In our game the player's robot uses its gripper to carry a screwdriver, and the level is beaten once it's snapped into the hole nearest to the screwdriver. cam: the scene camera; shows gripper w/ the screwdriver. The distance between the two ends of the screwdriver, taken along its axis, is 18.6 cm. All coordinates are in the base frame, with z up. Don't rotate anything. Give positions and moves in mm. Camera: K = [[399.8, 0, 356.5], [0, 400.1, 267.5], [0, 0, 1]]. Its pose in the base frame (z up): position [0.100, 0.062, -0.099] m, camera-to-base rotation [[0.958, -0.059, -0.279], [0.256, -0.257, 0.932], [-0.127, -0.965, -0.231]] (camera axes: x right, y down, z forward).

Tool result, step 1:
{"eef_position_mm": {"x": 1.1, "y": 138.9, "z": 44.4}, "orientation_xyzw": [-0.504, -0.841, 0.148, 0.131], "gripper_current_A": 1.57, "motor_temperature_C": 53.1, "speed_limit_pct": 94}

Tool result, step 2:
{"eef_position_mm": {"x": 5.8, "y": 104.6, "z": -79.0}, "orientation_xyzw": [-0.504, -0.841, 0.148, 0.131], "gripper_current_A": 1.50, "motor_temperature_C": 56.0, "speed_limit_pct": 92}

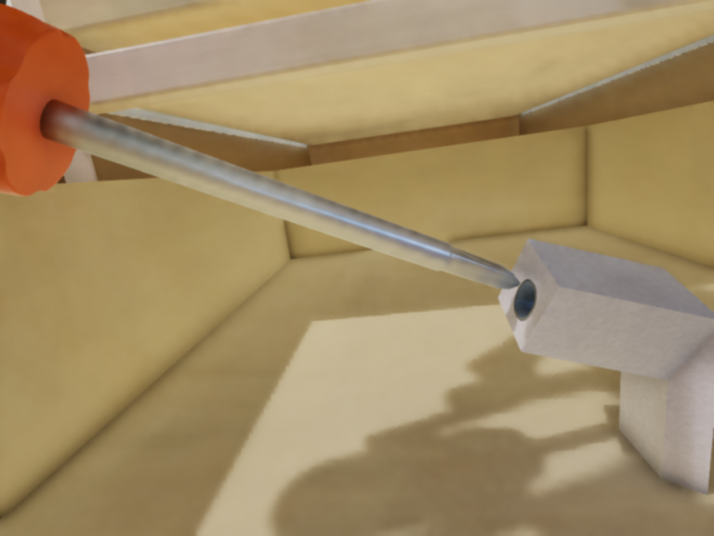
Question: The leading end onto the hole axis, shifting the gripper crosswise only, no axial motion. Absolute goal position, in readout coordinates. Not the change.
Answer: {"x": 5.6, "y": 101.8, "z": -81.9}

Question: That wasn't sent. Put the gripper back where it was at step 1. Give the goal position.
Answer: {"x": 1.1, "y": 138.9, "z": 44.4}

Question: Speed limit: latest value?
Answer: 92%
